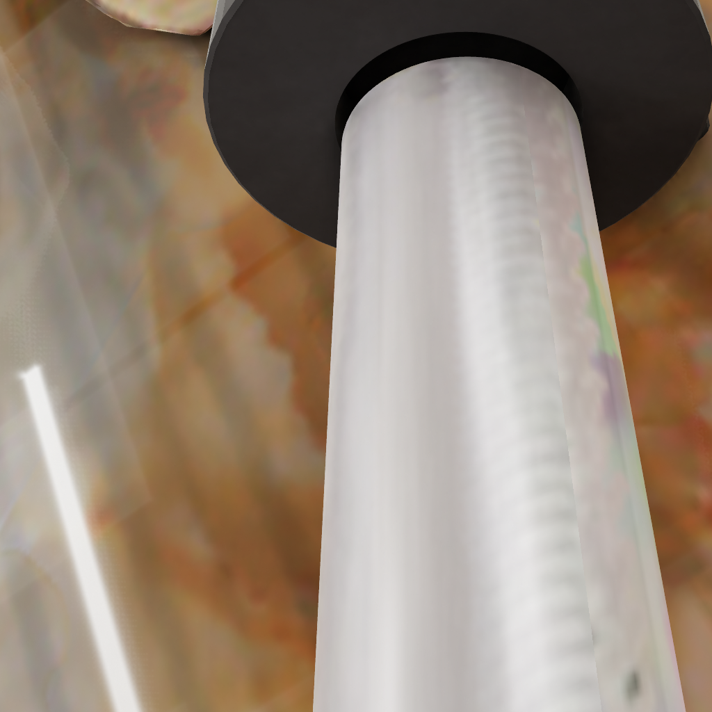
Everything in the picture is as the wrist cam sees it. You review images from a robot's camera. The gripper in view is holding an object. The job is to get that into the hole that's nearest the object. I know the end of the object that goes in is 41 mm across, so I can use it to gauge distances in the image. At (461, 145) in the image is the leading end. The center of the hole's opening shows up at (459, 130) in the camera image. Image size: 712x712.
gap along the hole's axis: 2.0 mm

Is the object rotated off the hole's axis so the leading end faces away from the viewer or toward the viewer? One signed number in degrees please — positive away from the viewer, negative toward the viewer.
1.2
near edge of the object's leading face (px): (456, 52)
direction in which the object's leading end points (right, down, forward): [-0.03, -0.82, 0.57]

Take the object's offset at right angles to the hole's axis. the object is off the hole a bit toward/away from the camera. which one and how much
away, 1.9 mm
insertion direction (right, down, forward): [-0.03, -0.83, 0.56]
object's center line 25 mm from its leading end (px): (468, 263)

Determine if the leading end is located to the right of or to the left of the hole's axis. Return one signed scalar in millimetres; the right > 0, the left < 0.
0.2

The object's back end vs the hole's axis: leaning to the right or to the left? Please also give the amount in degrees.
right, 0.4°

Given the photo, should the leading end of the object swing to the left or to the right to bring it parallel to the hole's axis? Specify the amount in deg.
right, 0.4°
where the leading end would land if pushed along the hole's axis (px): (460, 137)
